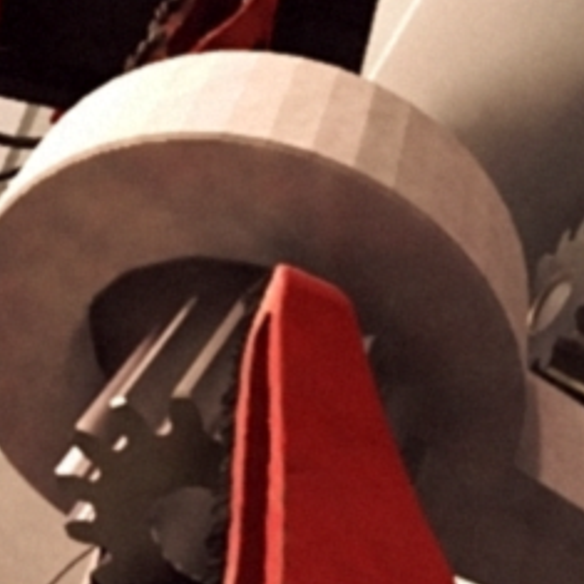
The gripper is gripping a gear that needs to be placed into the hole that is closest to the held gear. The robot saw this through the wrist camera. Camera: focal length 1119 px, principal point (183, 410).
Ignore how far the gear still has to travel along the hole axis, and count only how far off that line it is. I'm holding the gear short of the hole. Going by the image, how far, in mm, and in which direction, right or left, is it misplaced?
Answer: 7.9 mm, right
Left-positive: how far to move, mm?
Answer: 7.9 mm
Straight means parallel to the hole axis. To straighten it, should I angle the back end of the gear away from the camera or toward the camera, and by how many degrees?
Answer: Away from the camera, 2 degrees
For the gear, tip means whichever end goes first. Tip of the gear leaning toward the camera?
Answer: No
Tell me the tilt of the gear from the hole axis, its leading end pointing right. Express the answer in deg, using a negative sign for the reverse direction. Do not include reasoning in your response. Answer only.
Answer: 9
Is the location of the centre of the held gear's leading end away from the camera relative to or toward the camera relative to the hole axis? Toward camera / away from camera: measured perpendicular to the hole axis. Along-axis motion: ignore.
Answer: toward
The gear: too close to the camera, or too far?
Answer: Too close
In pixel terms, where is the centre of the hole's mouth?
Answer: (224, 398)
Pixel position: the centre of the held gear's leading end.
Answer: (276, 421)
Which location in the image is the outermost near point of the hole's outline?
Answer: (262, 264)
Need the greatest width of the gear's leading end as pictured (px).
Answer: 306 px
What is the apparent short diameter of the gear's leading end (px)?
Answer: 233 px
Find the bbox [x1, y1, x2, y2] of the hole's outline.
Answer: [64, 255, 393, 516]
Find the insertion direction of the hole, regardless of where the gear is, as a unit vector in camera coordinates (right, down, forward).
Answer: [0.24, -0.64, 0.73]
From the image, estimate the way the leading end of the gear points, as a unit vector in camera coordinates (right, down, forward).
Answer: [0.38, -0.56, 0.74]
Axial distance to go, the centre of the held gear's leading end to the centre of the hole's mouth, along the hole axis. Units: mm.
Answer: 3.8 mm
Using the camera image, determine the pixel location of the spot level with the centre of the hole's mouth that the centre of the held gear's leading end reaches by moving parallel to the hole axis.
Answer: (281, 404)
